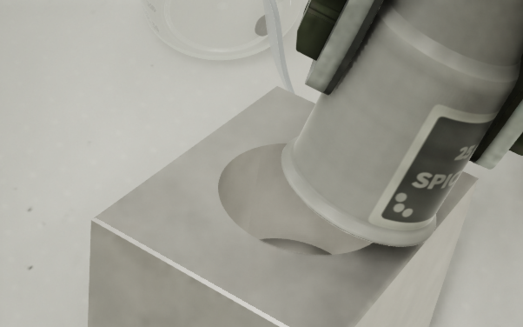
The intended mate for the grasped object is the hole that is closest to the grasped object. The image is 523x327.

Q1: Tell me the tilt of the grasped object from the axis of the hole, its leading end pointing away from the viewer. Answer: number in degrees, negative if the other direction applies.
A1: -6
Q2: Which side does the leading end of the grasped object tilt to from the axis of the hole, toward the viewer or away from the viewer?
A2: Toward
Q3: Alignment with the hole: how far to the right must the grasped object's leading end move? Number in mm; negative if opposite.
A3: -13.0
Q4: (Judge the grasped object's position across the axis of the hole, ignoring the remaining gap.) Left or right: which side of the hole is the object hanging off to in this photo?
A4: right
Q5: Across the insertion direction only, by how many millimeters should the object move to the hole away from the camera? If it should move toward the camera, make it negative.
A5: +4.5 mm
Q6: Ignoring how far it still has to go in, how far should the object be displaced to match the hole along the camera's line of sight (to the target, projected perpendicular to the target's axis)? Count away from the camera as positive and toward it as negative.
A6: +4.5 mm
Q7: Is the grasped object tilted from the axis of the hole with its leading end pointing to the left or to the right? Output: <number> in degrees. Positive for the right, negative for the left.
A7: -14
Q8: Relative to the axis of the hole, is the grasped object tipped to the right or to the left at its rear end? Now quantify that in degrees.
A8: Right, 14°
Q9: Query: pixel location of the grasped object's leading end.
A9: [356, 193]
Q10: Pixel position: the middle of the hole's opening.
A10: [306, 195]
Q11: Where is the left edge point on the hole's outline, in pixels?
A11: [220, 175]
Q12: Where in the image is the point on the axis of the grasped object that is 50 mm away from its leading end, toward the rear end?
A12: [447, 33]
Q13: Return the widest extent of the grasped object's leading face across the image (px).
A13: 167 px
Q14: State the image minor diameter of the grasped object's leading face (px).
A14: 81 px
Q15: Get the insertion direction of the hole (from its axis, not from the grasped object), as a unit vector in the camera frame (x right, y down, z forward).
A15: [-0.14, 0.79, 0.59]
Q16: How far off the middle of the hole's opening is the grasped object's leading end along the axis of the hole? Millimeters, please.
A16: 7.6 mm
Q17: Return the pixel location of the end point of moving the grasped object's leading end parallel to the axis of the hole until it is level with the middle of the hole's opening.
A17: [350, 215]
